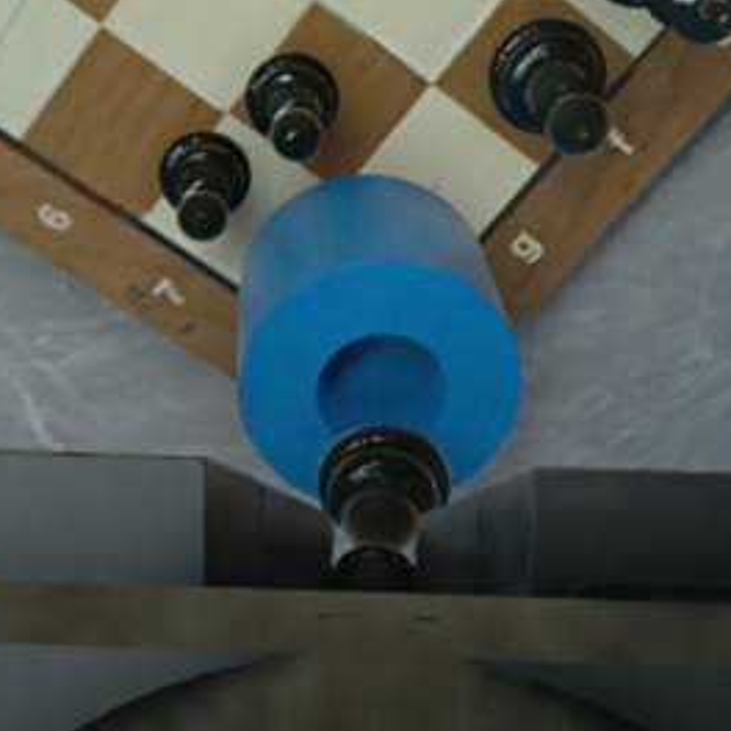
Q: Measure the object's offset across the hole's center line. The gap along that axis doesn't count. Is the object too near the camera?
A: Yes
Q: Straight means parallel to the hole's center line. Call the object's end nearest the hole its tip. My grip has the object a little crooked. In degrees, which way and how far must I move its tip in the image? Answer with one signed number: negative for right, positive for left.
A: 9°
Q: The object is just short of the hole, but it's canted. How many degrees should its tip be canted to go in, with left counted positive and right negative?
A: +9°
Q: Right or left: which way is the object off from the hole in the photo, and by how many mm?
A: Left, 2 mm
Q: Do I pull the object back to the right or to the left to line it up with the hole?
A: right
